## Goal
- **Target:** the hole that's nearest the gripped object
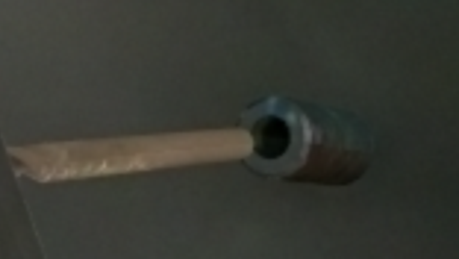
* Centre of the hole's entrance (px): (270, 137)
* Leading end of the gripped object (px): (240, 143)
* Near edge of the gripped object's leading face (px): (254, 145)
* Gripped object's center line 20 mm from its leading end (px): (115, 156)
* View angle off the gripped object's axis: 23°
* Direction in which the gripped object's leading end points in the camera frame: [0.45, 0.08, 0.89]
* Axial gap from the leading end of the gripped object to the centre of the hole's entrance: 10.7 mm
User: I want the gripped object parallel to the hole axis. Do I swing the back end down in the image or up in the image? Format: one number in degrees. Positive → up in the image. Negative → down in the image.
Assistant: 5
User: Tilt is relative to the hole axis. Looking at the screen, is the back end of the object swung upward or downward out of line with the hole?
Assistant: downward
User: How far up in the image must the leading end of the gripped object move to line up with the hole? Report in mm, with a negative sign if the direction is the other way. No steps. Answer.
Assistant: 0.8
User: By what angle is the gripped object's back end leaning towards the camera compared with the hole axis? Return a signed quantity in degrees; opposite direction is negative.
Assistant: 1
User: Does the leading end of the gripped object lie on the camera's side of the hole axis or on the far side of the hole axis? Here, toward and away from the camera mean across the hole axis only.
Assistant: Camera's side
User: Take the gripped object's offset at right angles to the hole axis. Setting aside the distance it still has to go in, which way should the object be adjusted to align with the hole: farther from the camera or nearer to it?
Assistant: Farther
